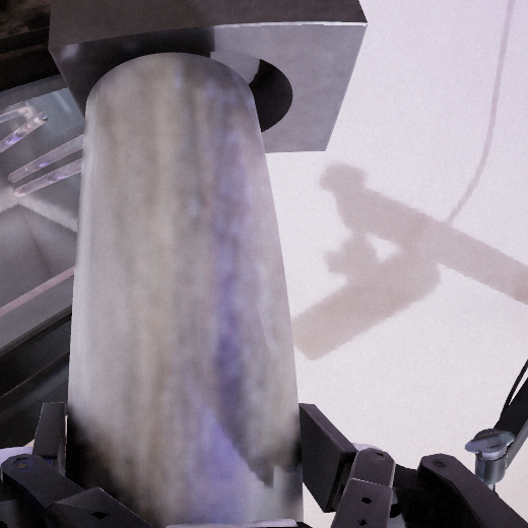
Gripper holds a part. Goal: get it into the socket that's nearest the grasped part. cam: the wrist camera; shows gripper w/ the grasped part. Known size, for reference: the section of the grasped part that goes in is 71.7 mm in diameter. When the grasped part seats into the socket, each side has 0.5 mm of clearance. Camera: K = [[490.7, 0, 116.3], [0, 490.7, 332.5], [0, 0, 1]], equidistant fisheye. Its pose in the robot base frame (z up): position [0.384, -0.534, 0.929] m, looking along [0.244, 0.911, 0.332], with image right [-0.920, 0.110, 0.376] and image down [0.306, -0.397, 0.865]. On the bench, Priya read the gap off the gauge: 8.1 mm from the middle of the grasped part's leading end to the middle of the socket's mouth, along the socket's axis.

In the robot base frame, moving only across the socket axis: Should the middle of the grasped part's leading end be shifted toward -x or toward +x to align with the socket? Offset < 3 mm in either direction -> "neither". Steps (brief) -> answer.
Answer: Move to the right ≈ 18.1 mm, along [-0.96, -0.04, 0.26]
Move away from the viewer ≈ 9.7 mm, along [0.10, 0.85, 0.52]
x: 18.1 × -0.96 + 9.7 × 0.1 = -16.4 mm
=> -x
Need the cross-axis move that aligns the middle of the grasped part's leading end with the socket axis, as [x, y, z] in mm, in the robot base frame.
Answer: [-16.4, 7.4, 9.8]
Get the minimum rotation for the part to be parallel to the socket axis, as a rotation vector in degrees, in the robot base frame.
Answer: [-5, -1, 1]
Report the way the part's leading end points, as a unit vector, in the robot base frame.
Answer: [-0.24, 0.61, -0.76]
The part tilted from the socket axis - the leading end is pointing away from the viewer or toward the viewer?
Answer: Away
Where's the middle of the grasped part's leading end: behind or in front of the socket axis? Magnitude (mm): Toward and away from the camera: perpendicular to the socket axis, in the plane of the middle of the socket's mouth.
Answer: In front, 9.7 mm
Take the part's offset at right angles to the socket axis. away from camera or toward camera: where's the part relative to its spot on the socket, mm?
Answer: toward camera, 9.7 mm
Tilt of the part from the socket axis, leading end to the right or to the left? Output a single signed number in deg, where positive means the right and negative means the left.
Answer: 0
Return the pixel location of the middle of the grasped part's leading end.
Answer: (170, 110)
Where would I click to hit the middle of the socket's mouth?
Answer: (211, 104)
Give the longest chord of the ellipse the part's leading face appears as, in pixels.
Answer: 168 px
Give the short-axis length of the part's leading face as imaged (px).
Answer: 105 px
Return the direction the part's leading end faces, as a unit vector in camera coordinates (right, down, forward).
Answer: [0.00, -0.97, 0.24]
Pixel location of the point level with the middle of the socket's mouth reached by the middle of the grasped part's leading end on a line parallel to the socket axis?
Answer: (169, 95)
